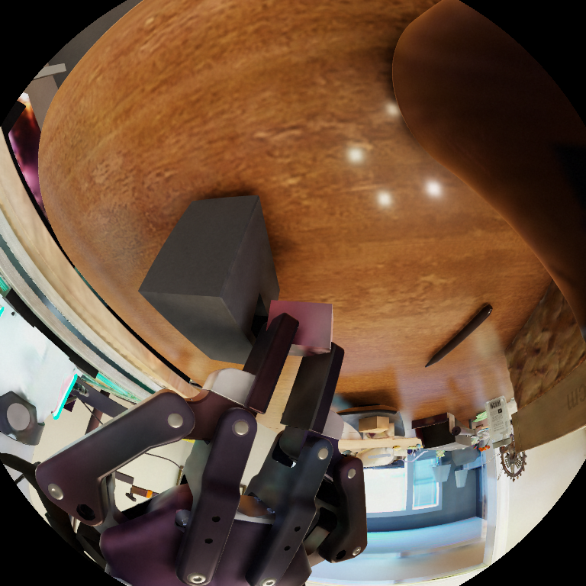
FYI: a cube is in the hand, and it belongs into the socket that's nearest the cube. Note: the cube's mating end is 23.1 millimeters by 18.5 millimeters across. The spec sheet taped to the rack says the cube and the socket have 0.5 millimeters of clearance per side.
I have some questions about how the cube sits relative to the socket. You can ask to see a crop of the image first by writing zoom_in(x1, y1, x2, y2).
zoom_in(210, 260, 370, 420)
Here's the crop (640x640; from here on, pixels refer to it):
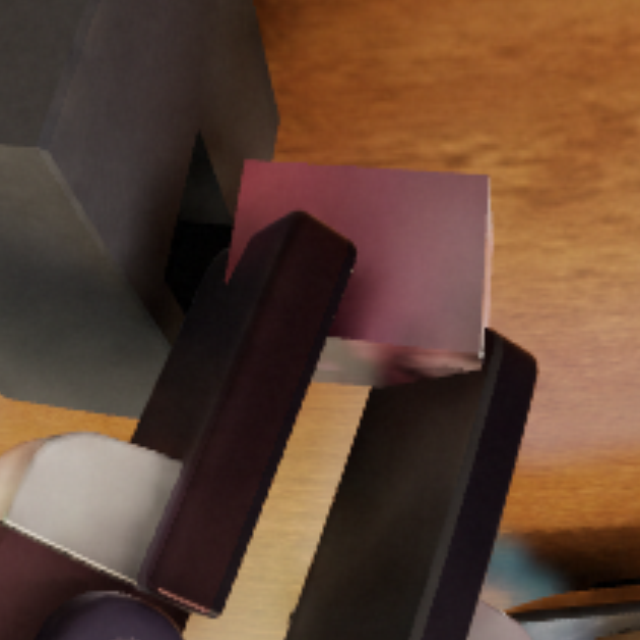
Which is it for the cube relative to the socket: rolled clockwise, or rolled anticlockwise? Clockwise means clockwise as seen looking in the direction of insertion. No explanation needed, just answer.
anticlockwise
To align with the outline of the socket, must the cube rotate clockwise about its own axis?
yes
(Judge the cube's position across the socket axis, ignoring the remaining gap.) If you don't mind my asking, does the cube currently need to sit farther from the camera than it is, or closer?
farther
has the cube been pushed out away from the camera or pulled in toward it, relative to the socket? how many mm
pulled in toward the camera, 7.9 mm
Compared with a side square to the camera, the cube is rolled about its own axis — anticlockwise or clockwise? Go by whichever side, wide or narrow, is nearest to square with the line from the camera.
clockwise
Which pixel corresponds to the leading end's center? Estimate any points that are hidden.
(253, 276)
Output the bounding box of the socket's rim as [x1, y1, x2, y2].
[163, 127, 233, 356]
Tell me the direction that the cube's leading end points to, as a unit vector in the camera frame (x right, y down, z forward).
[-0.99, -0.04, 0.16]
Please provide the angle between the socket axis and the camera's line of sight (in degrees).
75 degrees
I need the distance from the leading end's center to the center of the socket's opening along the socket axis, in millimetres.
8.3 mm
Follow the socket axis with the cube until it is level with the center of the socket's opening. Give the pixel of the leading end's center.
(183, 270)
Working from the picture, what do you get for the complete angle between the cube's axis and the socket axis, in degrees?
1 degree
